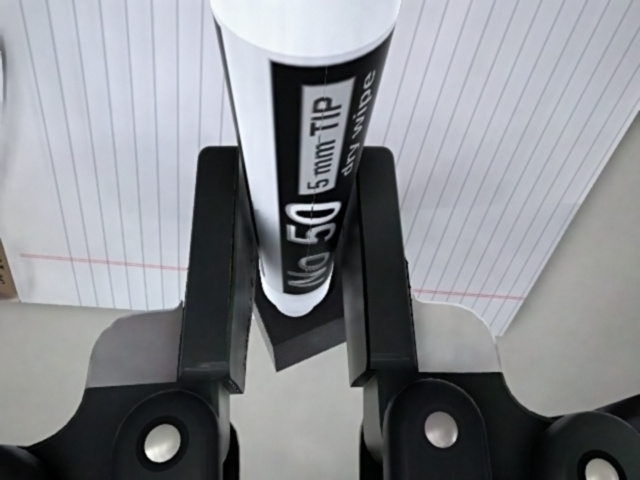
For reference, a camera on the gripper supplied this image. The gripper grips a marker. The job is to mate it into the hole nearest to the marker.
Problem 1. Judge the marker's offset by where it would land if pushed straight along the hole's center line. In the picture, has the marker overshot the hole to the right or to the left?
It has overshot to the left.

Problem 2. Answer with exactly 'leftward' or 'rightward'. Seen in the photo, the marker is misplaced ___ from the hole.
leftward

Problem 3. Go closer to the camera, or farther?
Farther.

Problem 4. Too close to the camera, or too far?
Too close.
